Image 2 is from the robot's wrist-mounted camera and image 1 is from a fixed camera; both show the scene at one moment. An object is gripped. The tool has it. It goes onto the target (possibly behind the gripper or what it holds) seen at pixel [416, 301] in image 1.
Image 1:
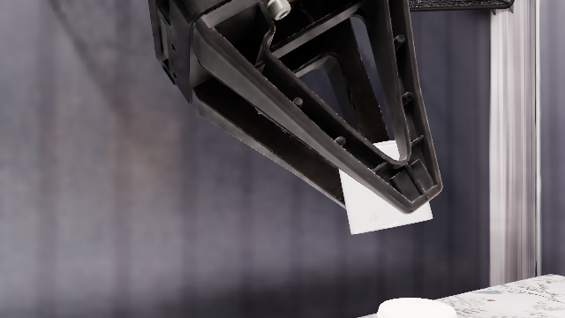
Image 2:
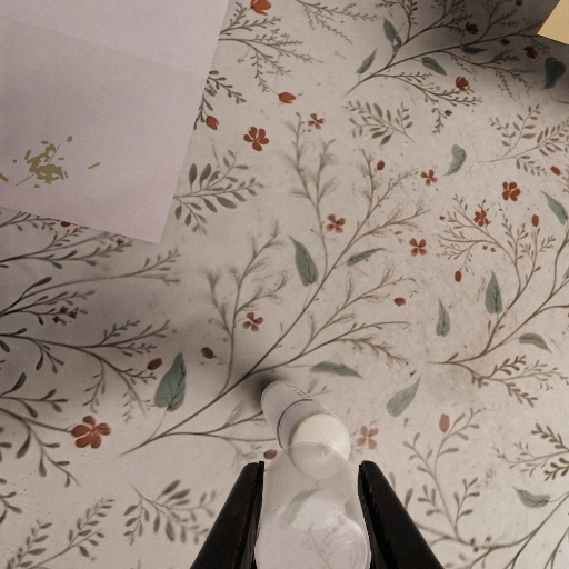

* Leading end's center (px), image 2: (308, 487)
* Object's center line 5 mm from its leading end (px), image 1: (388, 211)
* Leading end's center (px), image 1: (391, 226)
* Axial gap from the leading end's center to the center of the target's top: 21 mm
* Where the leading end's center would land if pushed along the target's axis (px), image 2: (294, 461)

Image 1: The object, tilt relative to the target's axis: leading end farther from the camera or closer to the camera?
Closer
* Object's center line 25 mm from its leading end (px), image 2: (312, 555)

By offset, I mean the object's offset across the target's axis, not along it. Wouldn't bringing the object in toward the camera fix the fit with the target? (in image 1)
Yes

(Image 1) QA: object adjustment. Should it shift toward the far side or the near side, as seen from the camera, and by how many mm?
Near side, 8 mm
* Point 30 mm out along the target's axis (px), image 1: (416, 201)
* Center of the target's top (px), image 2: (322, 447)

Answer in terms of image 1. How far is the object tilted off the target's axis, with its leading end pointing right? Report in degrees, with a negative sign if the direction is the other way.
12.5

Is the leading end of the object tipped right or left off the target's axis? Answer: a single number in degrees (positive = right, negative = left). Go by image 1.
12.5
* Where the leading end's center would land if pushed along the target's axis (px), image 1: (391, 294)
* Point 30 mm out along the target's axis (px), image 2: (353, 482)
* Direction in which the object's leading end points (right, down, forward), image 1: [0.18, 0.97, -0.18]

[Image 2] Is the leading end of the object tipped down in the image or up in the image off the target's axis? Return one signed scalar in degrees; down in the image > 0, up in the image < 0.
-8.6

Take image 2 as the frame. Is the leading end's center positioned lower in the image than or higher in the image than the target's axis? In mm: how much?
Lower, 4 mm

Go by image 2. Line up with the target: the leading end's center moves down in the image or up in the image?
Up
